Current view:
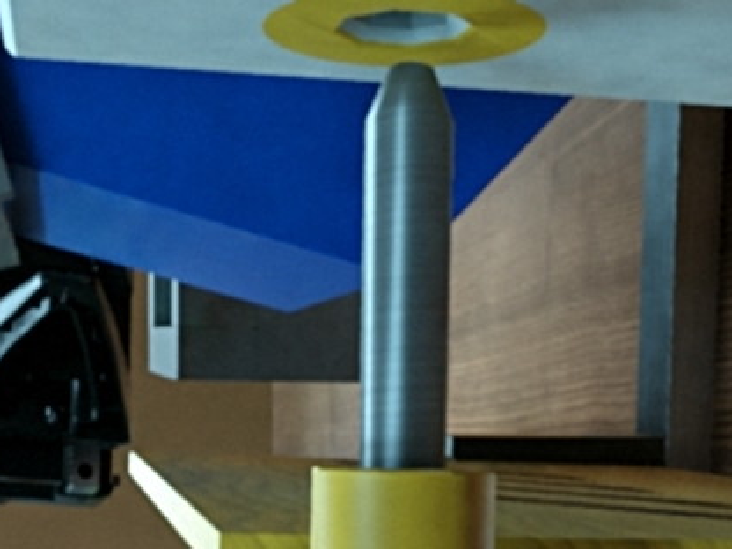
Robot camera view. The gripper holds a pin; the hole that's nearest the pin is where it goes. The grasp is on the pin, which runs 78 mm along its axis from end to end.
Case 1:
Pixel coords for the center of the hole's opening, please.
(404, 30)

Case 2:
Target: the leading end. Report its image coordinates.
(411, 66)

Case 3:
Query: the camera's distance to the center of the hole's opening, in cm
12.4 cm

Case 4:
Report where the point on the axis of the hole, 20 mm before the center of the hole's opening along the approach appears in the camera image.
(400, 252)

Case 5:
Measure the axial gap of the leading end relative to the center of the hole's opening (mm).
3.7

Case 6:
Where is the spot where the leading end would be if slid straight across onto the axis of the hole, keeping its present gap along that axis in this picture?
(403, 72)

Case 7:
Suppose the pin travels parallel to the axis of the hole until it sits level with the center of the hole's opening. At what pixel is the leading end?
(412, 24)

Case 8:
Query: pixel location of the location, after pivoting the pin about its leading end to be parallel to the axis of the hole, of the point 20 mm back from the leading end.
(407, 290)

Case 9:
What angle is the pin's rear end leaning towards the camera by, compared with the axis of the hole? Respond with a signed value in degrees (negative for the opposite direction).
2

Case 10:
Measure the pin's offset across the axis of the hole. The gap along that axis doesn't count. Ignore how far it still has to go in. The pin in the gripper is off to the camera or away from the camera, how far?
To the camera, 2.0 mm.

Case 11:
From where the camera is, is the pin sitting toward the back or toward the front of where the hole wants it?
front
